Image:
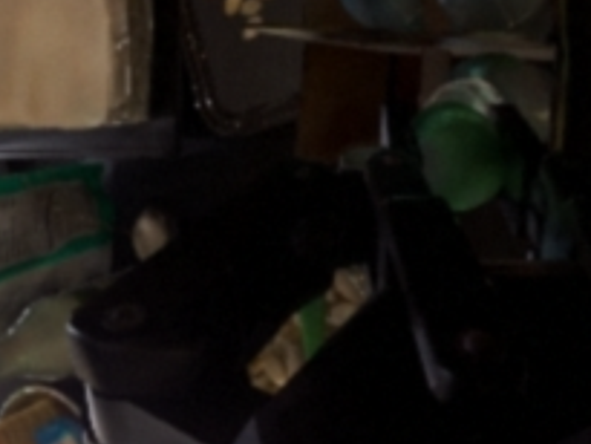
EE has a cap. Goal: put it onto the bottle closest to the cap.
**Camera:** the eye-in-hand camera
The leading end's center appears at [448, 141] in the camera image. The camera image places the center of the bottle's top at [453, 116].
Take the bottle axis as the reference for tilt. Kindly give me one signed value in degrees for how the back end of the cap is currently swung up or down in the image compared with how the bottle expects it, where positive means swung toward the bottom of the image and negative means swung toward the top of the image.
+16°
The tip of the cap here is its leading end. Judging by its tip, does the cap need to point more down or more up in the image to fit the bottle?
down
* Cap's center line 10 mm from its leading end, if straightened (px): [438, 144]
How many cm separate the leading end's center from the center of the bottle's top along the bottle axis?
Can't tell exactly from nearly end-on: probably 0.50 to 2.50 cm. A side view would settle it.
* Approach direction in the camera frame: [0.42, 0.02, 0.91]
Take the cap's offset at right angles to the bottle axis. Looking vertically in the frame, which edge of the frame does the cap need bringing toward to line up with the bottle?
The top edge
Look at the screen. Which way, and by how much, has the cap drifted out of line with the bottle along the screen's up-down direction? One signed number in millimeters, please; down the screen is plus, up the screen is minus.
+6.6 mm
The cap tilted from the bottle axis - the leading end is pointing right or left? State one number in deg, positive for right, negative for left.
-23
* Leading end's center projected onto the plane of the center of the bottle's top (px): [461, 137]
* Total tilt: 28 degrees
